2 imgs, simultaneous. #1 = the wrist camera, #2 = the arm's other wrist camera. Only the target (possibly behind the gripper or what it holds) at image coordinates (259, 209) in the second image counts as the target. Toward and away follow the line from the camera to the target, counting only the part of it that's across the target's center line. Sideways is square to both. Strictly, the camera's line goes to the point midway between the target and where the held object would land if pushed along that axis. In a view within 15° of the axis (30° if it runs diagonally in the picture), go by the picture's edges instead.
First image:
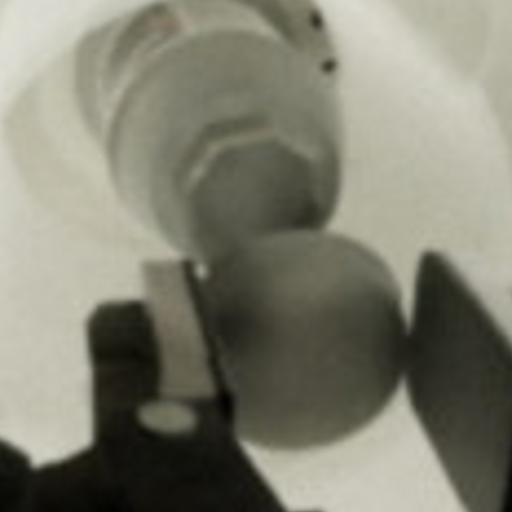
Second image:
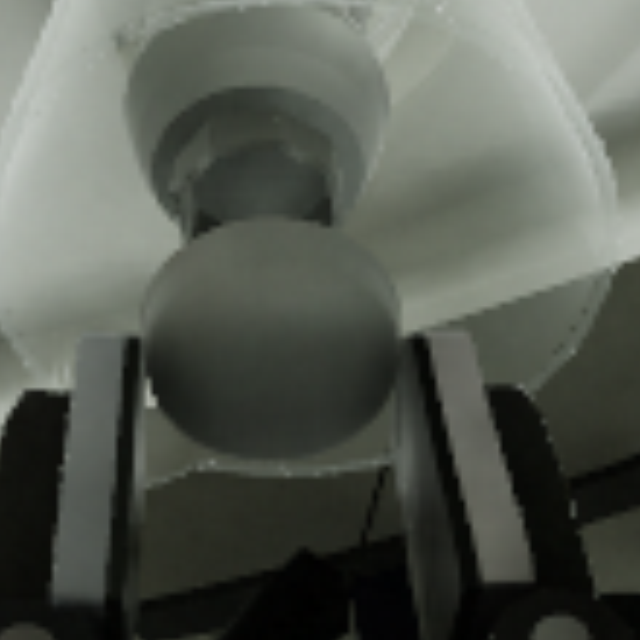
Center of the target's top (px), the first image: (256, 204)
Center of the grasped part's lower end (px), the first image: (292, 329)
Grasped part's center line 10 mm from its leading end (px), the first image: (306, 376)
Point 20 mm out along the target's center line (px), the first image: (284, 261)
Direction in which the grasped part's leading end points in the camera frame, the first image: [0.04, -0.54, 0.84]
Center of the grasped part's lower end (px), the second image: (270, 327)
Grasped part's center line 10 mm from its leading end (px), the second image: (274, 380)
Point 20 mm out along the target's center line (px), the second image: (261, 308)
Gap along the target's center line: 29.1 mm
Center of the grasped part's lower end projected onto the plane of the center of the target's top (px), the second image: (265, 177)
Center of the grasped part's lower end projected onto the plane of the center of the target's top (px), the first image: (251, 238)
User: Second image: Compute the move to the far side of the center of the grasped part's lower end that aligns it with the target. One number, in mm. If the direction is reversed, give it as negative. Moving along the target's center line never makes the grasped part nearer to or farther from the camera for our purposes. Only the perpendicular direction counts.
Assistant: 5.4
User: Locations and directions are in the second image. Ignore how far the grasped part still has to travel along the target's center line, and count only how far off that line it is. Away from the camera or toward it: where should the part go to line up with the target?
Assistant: Away from it
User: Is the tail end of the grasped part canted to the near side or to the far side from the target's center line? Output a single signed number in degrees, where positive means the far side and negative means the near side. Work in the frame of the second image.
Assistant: -8
